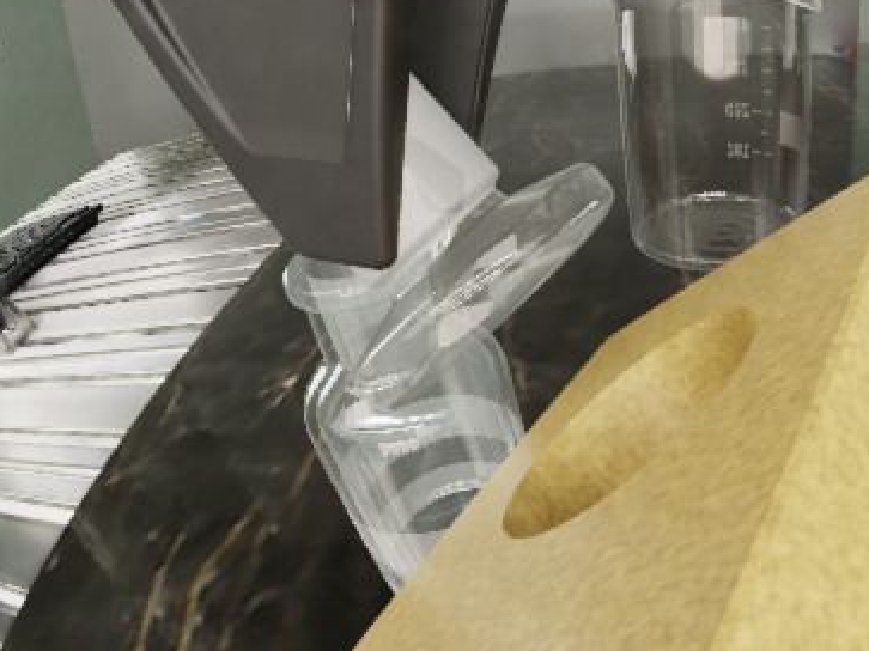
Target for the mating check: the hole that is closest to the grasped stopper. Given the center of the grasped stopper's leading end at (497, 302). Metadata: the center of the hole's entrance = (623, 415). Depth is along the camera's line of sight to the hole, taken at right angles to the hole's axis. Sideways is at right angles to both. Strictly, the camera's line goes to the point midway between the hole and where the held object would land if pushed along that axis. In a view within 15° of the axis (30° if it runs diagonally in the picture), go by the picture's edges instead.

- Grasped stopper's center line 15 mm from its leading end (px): (414, 207)
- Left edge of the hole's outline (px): (502, 524)
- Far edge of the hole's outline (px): (600, 392)
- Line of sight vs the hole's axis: 76 deg

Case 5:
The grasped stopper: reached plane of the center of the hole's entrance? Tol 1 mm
No
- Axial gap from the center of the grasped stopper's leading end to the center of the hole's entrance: 19.9 mm
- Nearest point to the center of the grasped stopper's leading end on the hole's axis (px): (513, 287)
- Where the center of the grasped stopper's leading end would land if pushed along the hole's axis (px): (605, 425)

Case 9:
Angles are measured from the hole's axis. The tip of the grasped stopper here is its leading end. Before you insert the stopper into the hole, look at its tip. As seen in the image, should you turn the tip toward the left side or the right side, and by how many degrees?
The left side, 2 degrees

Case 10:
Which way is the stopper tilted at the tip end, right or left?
Right

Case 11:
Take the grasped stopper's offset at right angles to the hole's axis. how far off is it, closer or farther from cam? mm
farther, 2.3 mm

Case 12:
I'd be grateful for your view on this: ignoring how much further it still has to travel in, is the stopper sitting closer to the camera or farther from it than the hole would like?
farther

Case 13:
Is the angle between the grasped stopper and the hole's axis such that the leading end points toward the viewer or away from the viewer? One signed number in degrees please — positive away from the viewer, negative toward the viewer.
6
